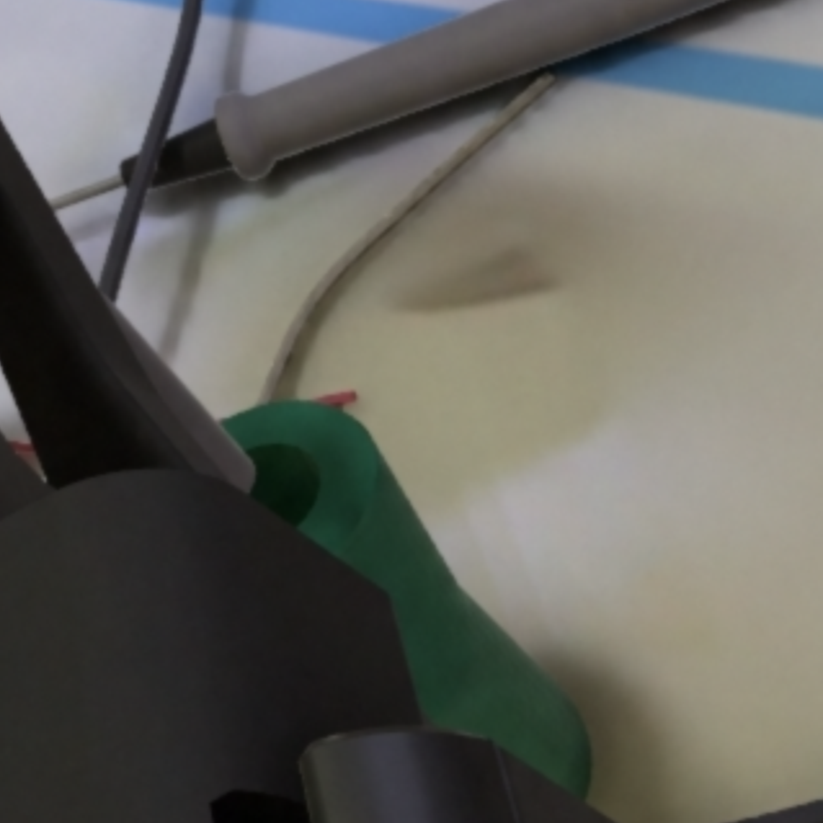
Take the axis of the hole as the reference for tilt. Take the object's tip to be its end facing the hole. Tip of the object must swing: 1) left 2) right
1
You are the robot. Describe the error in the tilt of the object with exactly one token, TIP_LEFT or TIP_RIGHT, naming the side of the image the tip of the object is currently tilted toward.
TIP_RIGHT
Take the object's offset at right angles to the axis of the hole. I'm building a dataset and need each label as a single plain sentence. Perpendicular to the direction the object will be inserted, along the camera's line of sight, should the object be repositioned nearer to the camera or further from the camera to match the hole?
It should be repositioned further from the camera.
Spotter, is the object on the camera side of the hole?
Yes
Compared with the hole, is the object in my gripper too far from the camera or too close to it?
It's too close to the camera.
